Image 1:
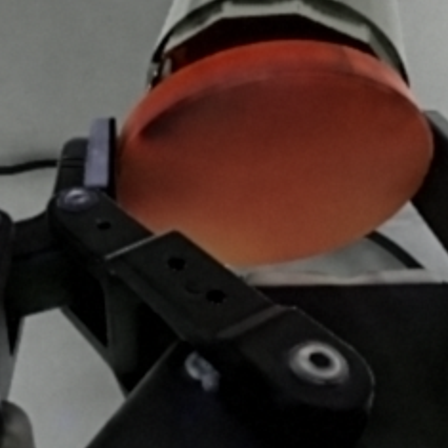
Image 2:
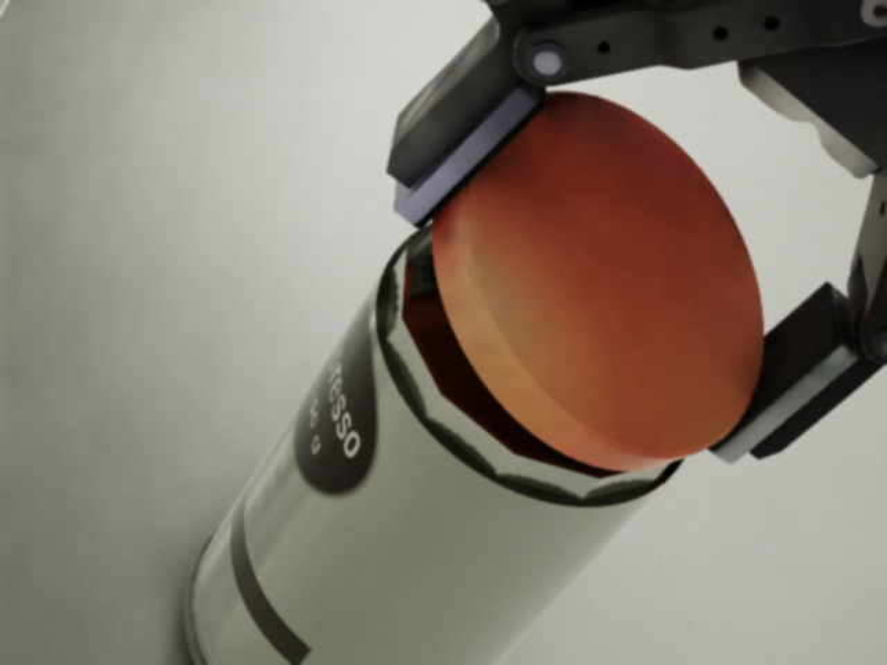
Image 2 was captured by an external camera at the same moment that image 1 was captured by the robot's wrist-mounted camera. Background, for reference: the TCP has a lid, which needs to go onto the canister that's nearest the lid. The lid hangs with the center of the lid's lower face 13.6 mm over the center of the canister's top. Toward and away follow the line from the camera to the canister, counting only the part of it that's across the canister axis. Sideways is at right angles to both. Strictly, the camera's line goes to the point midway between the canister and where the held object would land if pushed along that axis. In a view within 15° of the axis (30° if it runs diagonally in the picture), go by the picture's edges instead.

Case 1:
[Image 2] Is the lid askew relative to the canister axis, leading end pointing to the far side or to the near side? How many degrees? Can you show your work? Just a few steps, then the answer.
Leading end at [587, 287]
10 mm back along its center line: [620, 268]
If it were straight, that would be at [610, 257]
The difference has a component of 1.1 px to the near side
At about 3.48 px/mm, that's 1.1 / 3.48 = 0.3 mm
Its tail end leans asin(0.3 / 10) = 2° that way, so its leading end points to the far side
So: 2° to the far side
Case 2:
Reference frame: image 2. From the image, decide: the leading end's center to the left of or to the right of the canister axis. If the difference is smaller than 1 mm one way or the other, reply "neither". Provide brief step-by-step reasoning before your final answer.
Leading end at [587, 287], canister at [559, 329]
Gap along the axis ≈ 13.6 mm
Pushed straight on, it lands at [558, 327]
Its miss has a component of 2.3 px left
Scale that way ≈ 4.97 px/mm
Offset = 2.3 / 4.97 = 0.5 mm
So: neither
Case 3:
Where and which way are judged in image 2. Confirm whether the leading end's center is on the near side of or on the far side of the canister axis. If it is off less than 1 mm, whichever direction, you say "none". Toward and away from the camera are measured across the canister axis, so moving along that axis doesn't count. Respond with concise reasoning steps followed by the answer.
Image 2: leading end at [587, 287], canister at [559, 329]
Image 1: leading end at [262, 156], canister at [267, 124]
Let g be the gap along the axis, d the offset away from image 2's camera, and s the offset to the right in image 2
s ≈ -0.5 mm
In image 2 it looks 9.9 mm out along the axis: 0.71 g + 0.7 d = 9.9
In image 1 it looks 8.3 mm out along the axis: 0.64 g - 0.73 d + 0.24 s = 8.3
Solving: g = 13.6 mm, d = 0.4 mm
So: none
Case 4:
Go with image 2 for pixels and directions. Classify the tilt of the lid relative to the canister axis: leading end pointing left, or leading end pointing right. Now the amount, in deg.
16° left
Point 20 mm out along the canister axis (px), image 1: [261, 175]
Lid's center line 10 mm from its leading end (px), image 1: [269, 187]
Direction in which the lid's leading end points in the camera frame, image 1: [-0.03, -0.75, 0.66]
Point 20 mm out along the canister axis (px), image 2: [603, 271]
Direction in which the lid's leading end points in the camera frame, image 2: [-0.59, 0.35, 0.73]
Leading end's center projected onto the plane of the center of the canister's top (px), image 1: [266, 123]
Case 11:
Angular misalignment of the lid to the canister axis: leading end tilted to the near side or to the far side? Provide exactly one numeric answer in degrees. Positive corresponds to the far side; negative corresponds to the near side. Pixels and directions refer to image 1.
-7
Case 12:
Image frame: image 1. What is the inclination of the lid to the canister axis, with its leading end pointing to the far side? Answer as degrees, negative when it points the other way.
-7
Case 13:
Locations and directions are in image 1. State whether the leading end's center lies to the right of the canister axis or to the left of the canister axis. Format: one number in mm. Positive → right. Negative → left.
-0.3
